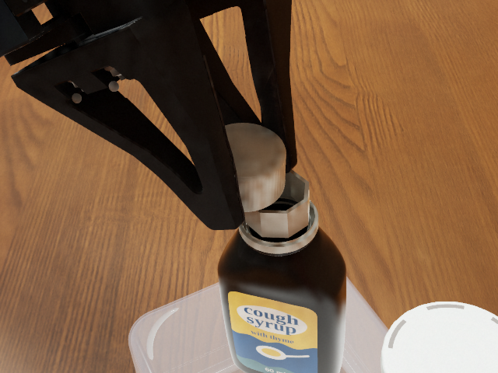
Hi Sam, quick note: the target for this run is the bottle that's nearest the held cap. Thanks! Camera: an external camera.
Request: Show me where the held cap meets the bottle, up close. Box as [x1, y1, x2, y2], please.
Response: [140, 70, 350, 280]
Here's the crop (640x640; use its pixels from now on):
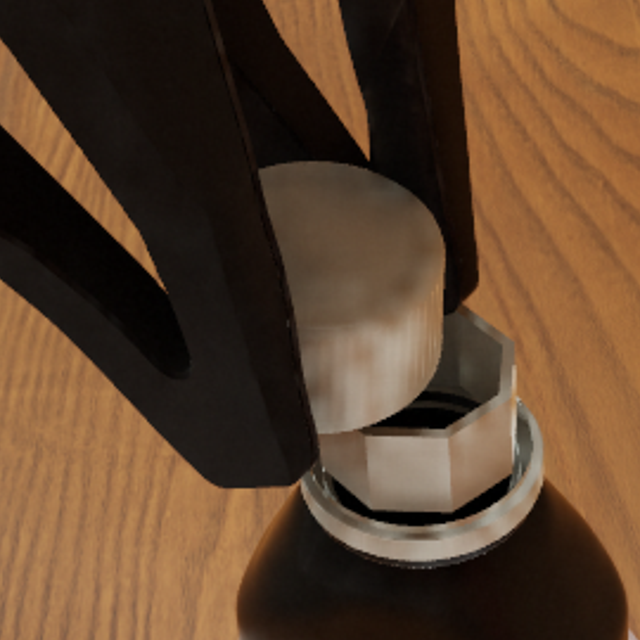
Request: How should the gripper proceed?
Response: Swing the held cap's top 4.9° left and 2.9° away from the camera, pivoting on its bottom. Shift the held cap 12 mm right and 2 mm towards the camera. Then push it straight on.
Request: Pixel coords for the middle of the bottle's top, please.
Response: x=415, y=367
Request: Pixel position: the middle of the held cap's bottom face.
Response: x=313, y=340
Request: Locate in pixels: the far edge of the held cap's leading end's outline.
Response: x=308, y=253
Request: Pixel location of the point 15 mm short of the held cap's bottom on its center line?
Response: x=314, y=245
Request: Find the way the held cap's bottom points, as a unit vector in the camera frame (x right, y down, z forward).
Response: [-0.02, 0.70, 0.71]
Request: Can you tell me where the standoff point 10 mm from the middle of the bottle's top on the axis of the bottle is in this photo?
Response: x=411, y=303
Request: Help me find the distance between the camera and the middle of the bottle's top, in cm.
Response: 24.6 cm
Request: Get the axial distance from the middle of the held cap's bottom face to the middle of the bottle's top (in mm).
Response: 4 mm
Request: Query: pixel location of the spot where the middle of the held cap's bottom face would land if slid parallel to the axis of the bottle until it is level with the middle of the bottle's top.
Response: x=315, y=364
